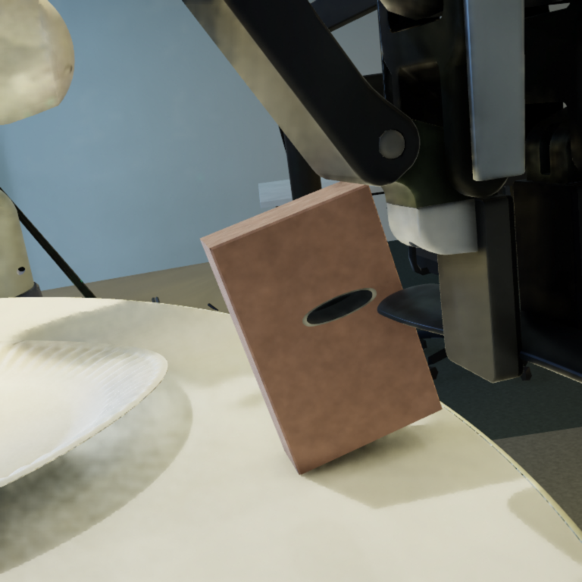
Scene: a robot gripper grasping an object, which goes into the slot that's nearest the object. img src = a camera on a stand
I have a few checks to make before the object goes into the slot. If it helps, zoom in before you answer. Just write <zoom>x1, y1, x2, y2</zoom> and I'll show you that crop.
<zoom>290, 180, 490, 380</zoom>
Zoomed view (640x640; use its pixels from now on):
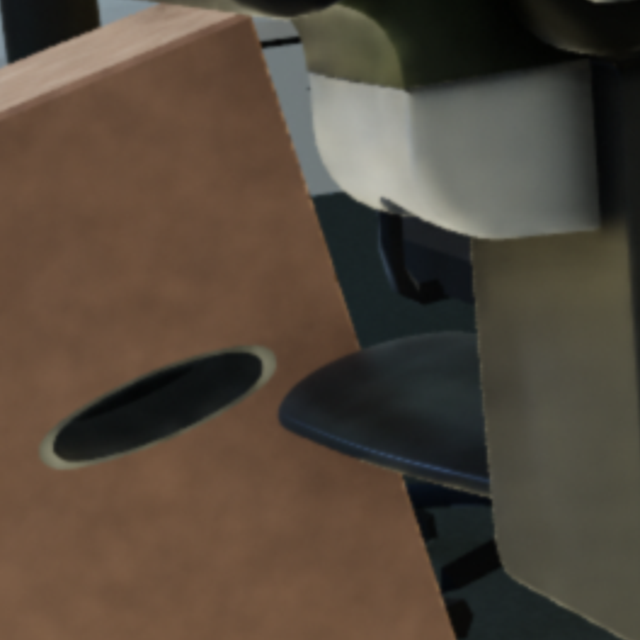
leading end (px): (338, 369)
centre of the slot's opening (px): (158, 406)
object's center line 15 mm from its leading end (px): (406, 390)
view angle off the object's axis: 24°
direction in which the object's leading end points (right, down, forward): [-0.27, -0.11, 0.96]
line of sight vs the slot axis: 22°
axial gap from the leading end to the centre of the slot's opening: 17 mm
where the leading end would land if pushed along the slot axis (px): (274, 332)
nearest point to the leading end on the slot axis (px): (215, 448)
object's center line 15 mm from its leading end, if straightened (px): (401, 406)

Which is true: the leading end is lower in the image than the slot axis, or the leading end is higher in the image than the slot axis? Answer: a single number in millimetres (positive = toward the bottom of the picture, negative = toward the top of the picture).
-7

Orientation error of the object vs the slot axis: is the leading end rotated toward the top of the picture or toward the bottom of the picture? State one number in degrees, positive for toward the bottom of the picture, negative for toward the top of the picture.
5

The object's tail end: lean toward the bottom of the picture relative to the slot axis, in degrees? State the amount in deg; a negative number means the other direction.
-5
